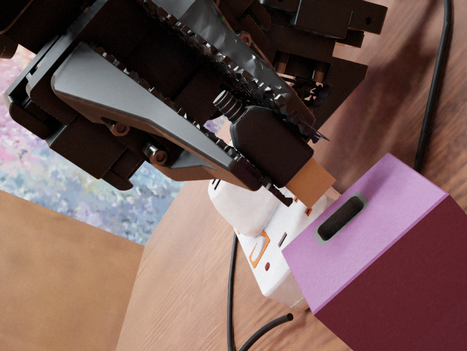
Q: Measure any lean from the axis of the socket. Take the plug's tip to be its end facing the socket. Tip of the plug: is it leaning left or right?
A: Right.

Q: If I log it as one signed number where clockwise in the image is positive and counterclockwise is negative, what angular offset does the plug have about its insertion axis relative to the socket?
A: -7°

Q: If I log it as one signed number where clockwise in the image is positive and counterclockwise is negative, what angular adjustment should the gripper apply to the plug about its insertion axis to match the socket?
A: 7°

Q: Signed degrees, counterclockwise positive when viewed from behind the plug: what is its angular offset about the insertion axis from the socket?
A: +7

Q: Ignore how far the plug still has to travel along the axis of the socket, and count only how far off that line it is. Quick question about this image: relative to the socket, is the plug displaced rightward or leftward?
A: It's displaced rightward.

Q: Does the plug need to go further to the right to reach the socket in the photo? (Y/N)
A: N

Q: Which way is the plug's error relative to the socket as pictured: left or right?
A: Right

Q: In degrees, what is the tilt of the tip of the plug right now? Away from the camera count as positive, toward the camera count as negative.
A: -5°

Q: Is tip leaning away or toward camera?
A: toward

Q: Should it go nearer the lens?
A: No
